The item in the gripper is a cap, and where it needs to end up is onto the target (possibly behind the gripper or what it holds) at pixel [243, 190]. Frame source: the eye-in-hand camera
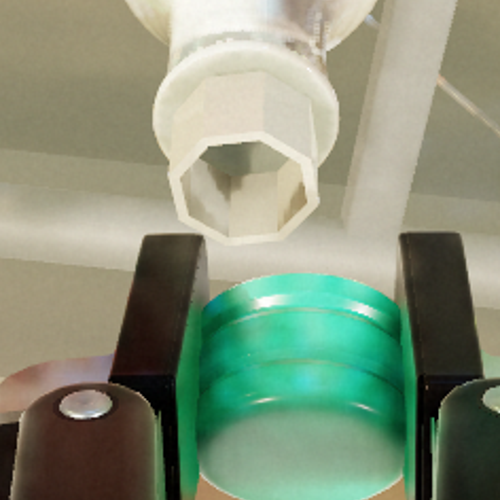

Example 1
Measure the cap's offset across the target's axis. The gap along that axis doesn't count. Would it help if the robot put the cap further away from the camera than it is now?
Yes

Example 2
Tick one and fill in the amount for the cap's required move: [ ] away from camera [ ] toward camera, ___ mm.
Away from camera, 3.3 mm

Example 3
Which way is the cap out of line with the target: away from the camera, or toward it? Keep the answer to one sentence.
It is out of line toward the camera.

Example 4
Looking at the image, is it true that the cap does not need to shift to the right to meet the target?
Yes

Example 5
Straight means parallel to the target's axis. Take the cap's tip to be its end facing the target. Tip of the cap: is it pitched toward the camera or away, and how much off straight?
Toward, 10°

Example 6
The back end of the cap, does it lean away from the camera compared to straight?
Yes
